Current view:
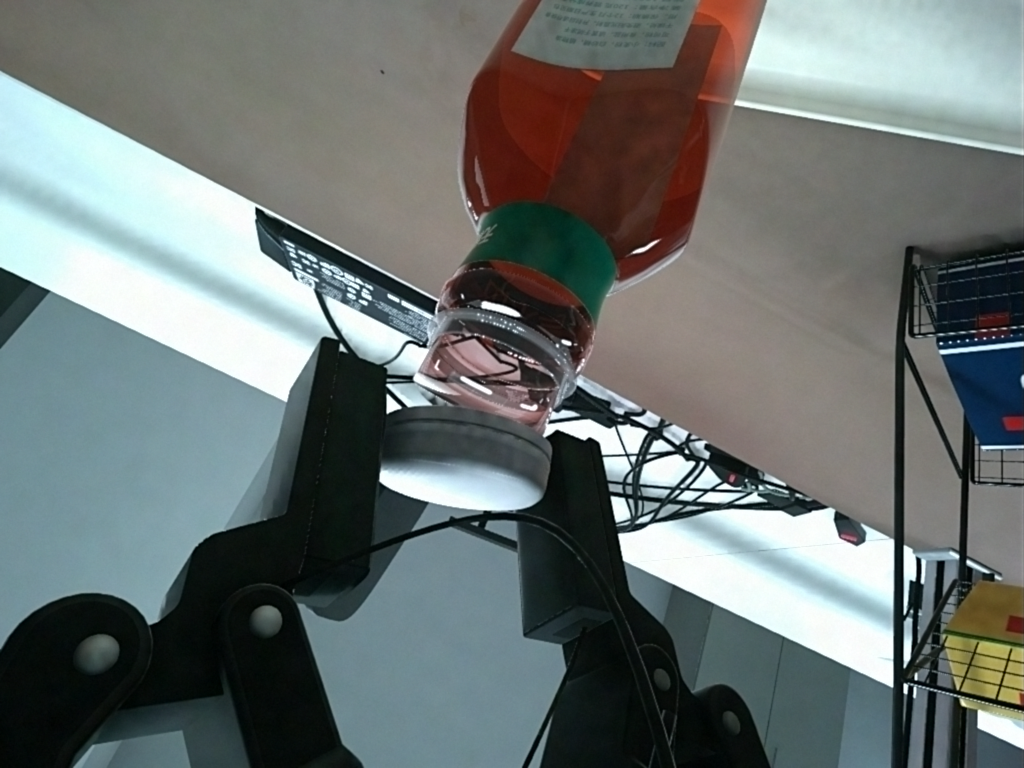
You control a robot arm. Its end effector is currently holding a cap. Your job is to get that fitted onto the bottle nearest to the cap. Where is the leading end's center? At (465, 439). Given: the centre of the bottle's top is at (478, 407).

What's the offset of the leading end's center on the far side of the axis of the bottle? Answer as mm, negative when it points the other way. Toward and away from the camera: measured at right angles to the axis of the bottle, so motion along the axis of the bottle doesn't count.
-6.5
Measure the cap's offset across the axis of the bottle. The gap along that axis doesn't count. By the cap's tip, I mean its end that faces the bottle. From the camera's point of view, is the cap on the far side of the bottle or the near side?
The near side
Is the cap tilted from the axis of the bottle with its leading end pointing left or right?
left
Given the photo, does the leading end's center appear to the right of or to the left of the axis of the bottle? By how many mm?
right, 0.4 mm
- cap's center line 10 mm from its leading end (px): (458, 481)
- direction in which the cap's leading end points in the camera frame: [0.13, -0.90, 0.42]
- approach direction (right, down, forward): [0.36, -0.84, 0.40]
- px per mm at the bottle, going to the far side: 1.4
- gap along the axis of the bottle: 11.0 mm
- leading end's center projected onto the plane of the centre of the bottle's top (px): (483, 399)
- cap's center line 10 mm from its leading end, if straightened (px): (448, 478)
